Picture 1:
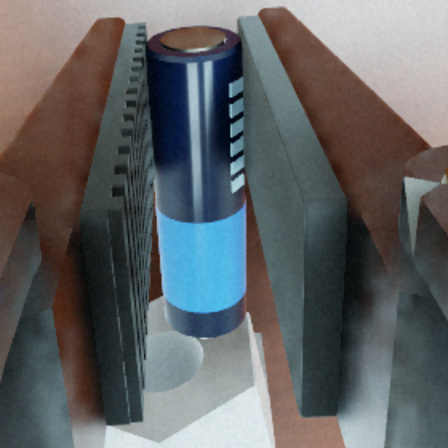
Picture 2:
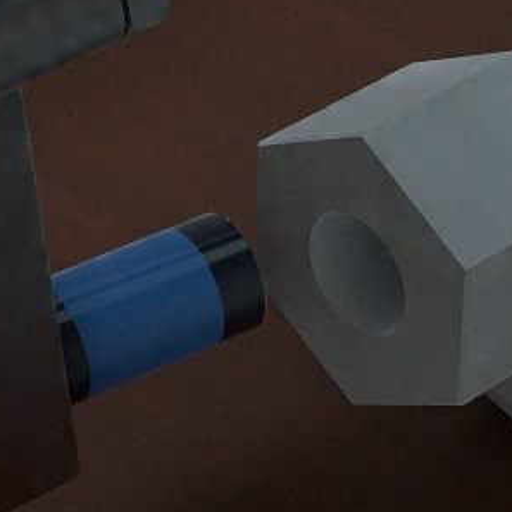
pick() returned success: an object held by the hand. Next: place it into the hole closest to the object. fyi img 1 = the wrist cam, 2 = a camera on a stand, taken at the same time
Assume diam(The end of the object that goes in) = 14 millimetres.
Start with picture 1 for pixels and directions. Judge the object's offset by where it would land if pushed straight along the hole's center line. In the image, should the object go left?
Yes

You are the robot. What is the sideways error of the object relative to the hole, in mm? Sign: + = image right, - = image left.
+9 mm

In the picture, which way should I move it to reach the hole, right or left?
left

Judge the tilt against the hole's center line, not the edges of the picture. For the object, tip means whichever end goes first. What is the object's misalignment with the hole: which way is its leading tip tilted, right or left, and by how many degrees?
Left, 10 degrees

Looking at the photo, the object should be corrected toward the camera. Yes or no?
No
